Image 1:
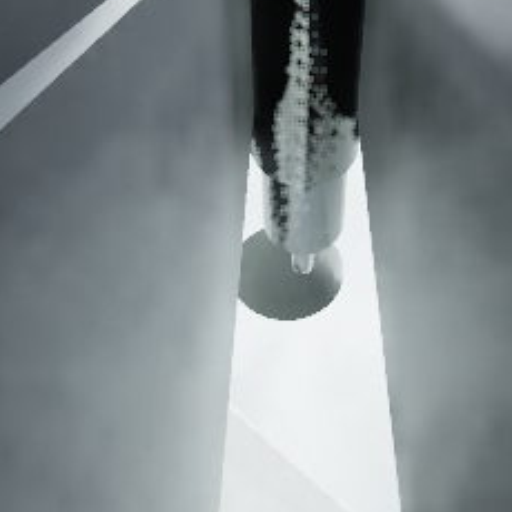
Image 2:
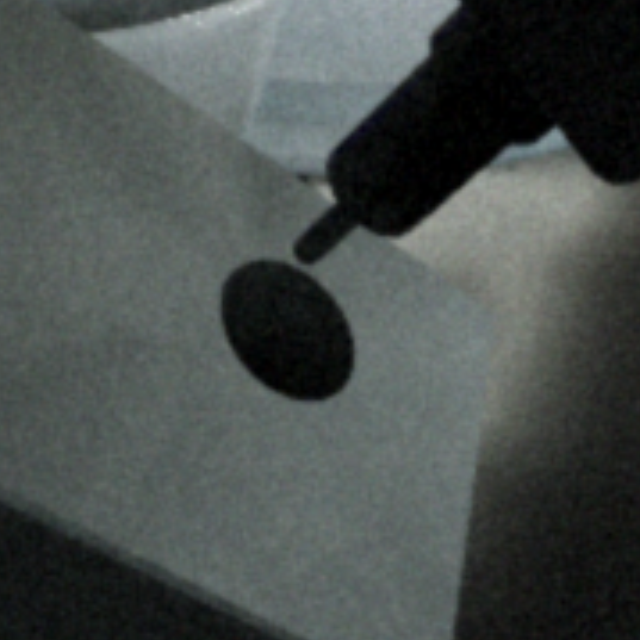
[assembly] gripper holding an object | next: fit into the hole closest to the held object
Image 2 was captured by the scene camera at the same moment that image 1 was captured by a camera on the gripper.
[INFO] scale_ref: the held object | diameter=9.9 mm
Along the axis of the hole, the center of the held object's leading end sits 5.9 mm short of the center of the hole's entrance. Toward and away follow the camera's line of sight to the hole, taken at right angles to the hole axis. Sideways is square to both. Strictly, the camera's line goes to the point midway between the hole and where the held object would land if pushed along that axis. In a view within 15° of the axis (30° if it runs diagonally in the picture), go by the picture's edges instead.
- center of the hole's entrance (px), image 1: (287, 271)
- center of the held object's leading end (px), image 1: (302, 268)
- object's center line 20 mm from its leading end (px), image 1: (305, 155)
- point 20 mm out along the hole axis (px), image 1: (283, 160)
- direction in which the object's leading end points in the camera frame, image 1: [-0.03, 0.54, 0.84]
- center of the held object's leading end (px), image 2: (300, 257)
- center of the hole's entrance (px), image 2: (290, 329)
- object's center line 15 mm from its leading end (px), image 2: (422, 143)
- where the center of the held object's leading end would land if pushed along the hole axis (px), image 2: (256, 294)
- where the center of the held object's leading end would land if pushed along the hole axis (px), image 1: (302, 297)
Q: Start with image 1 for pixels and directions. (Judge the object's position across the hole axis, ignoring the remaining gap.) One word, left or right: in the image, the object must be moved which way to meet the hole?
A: left
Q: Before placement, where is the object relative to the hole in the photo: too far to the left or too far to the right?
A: It's too far to the right.
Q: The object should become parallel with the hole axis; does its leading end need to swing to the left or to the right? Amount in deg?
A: 1 degree right
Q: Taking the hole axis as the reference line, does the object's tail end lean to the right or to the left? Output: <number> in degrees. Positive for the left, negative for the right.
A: -1
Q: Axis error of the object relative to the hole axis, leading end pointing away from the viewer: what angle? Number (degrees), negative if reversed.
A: 2
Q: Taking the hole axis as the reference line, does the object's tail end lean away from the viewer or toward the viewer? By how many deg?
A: 2 degrees toward
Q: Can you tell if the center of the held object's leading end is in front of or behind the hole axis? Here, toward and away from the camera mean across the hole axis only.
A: in front
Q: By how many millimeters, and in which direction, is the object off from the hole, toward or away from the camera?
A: 3.3 mm toward the camera
